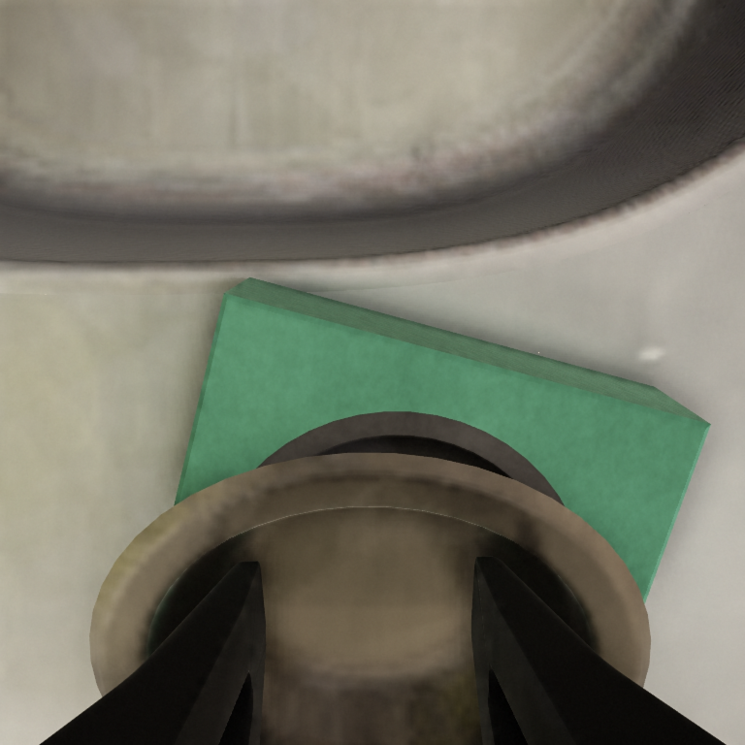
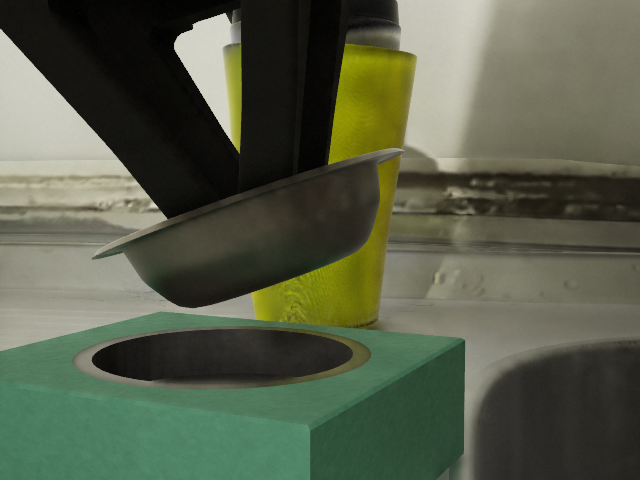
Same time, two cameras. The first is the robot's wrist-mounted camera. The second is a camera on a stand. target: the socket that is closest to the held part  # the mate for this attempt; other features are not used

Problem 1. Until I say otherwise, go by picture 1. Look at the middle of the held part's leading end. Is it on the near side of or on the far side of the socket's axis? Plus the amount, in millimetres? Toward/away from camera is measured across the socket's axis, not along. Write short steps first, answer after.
Picture 1: leading end at (370, 577), socket at (395, 595)
Picture 2: leading end at (276, 280), socket at (224, 352)
Let g be the gap along the axis, d the offset away from picture 1's camera, and s the offset to the right in picture 1
s ≈ -3.7 mm
In picture 1 it looks -2.7 mm out along the axis: 0.45 g + 0.89 d + 0.03 s = -2.7
In picture 2 it looks 15.0 mm out along the axis: 0.98 g + 0.06 d - 0.2 s = 15.0
Solving: g = 15.2 mm, d = -10.6 mm
Final answer: near side, 10.6 mm
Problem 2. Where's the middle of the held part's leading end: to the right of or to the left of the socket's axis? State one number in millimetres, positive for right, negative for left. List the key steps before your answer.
Leading end at (370, 577), socket at (395, 595)
Gap along the axis ≈ 15.2 mm
Pushed straight in, it lands at (371, 535)
Its miss has a component of 22.9 px left
Scale that way ≈ 6.16 px/mm
Offset = 22.9 / 6.16 = 3.7 mm
Final answer: -3.7
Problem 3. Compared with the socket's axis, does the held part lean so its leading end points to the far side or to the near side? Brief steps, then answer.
Leading end at (370, 577)
10 mm back along its center line: (370, 632)
If it were straight, that would be at (370, 611)
The difference has a component of 23.1 px to the far side
At about 6.95 px/mm, that's 23.1 / 6.95 = 3.3 mm
Its tail end leans asin(3.3 / 10) = 19° that way, so its leading end points to the near side
Final answer: near side
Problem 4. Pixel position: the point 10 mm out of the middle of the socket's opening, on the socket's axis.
(397, 626)
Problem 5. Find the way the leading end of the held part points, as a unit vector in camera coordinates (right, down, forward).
[0.00, -0.52, 0.86]
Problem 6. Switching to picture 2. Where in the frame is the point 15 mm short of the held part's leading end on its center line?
(253, 213)
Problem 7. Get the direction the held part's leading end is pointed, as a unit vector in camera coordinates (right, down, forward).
[0.33, 0.94, 0.02]
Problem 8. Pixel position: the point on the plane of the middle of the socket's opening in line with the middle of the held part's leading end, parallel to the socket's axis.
(277, 350)
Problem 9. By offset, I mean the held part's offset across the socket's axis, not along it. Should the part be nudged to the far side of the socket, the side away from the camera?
No
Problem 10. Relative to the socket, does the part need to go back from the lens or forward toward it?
Forward toward the lens, 1.0 mm.
